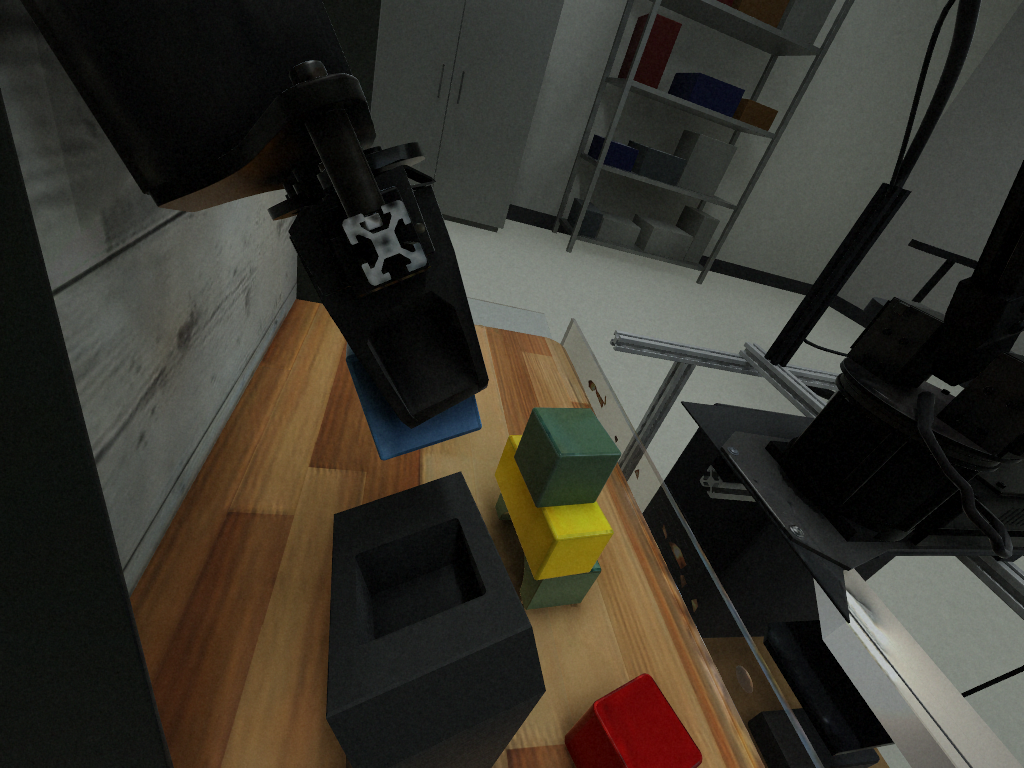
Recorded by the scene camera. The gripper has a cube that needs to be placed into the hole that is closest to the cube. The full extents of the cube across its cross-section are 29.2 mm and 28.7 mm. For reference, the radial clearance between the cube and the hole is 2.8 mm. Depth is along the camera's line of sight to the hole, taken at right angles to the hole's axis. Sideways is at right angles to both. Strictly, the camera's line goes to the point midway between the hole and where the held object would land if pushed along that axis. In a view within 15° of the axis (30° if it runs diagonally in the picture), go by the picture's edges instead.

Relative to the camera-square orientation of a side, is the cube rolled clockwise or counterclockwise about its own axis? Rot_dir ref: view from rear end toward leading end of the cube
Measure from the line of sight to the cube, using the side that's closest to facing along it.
counterclockwise
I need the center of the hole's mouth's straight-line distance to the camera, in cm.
14.5 cm
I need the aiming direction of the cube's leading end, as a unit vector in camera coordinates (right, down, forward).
[0.18, 0.91, 0.38]
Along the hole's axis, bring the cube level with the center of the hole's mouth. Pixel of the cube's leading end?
(452, 520)
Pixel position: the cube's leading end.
(426, 425)
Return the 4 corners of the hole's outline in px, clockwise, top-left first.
(355, 554), (458, 516), (487, 593), (357, 647)
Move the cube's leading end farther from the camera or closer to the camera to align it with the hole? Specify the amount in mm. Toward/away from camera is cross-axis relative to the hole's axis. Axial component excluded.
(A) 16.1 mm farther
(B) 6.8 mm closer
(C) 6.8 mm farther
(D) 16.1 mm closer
D
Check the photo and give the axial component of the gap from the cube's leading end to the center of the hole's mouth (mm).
36.7 mm
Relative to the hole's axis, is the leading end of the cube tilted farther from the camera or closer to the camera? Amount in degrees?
closer, 1°
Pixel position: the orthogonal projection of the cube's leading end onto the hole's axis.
(380, 468)
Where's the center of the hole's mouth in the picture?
(415, 572)
